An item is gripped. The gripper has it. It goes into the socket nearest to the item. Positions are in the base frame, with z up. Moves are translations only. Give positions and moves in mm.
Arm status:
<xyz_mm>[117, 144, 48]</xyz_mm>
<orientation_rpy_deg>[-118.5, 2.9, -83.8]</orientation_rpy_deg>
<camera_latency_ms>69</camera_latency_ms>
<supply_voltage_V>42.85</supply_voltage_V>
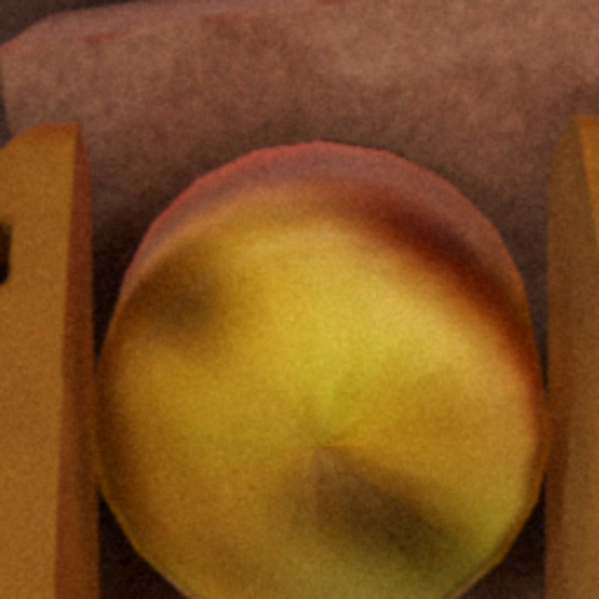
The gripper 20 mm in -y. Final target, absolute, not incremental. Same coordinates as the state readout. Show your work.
Now at [117, 144, 48]
Move by [0, -20, 0]
x: 117 + 0 = 117
y: 144 - 20 = 124
z: 48 + 0 = 48
Final answer: [117, 124, 48]
